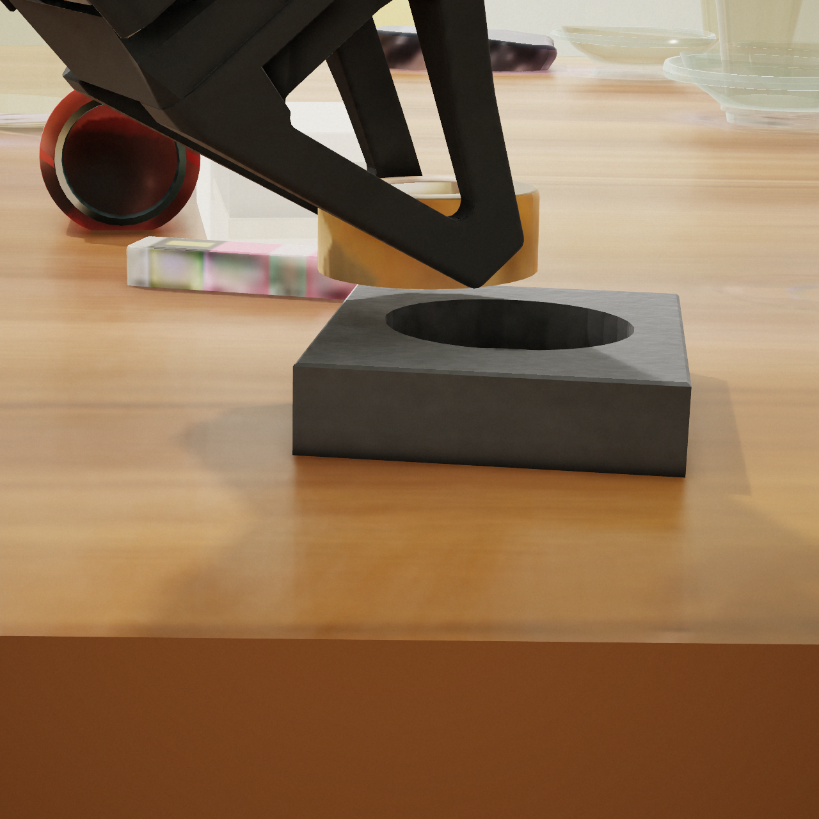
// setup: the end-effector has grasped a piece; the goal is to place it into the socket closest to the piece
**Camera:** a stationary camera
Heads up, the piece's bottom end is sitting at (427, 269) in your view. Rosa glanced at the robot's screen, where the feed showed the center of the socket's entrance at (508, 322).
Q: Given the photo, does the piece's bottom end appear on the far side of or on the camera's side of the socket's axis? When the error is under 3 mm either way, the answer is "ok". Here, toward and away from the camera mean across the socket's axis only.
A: far side
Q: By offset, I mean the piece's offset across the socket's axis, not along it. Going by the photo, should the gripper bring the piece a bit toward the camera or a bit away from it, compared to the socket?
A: A bit toward the camera, 11.4 mm.
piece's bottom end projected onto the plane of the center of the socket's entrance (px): (426, 308)
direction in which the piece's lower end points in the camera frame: [0.01, 0.96, 0.28]
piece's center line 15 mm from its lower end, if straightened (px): (429, 198)
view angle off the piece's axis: 79 degrees
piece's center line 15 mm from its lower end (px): (426, 198)
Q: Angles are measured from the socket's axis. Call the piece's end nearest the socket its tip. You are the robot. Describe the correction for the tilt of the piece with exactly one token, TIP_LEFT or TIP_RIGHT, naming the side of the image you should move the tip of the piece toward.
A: TIP_LEFT
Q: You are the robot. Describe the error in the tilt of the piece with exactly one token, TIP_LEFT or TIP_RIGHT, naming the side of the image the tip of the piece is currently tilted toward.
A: TIP_RIGHT
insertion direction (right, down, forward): [-0.02, 0.96, 0.27]
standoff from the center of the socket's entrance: 8.6 mm
